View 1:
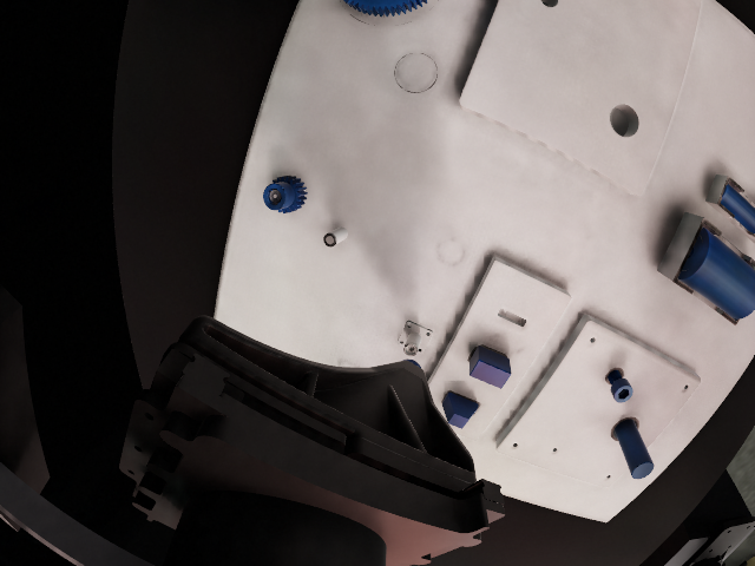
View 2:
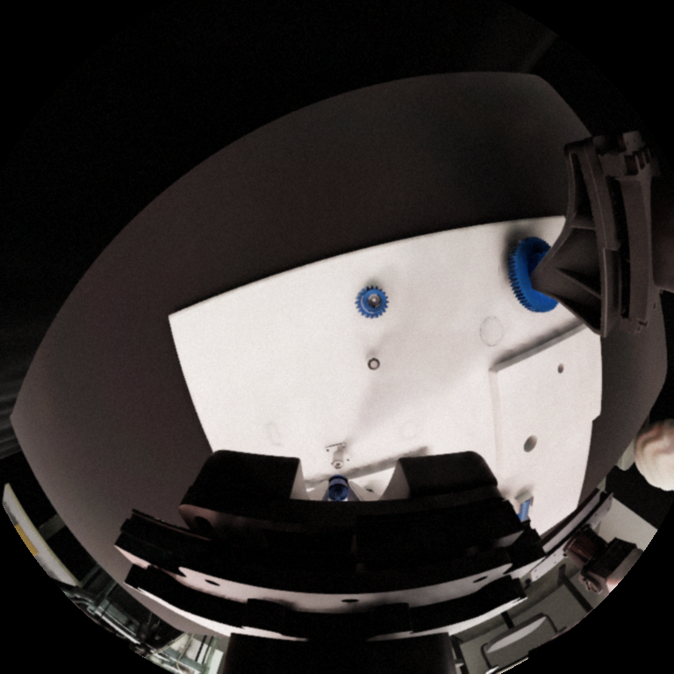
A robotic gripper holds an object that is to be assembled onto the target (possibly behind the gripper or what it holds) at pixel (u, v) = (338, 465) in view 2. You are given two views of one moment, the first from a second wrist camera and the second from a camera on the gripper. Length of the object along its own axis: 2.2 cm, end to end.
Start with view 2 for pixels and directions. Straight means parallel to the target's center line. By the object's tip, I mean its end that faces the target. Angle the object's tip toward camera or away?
toward

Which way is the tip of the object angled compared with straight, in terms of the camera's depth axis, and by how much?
Away from the camera, 11.9°

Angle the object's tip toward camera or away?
toward

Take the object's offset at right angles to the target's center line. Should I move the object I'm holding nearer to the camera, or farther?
I should move it nearer.

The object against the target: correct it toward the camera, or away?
toward the camera

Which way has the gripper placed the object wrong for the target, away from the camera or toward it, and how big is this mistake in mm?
Away from the camera, 3.7 mm.
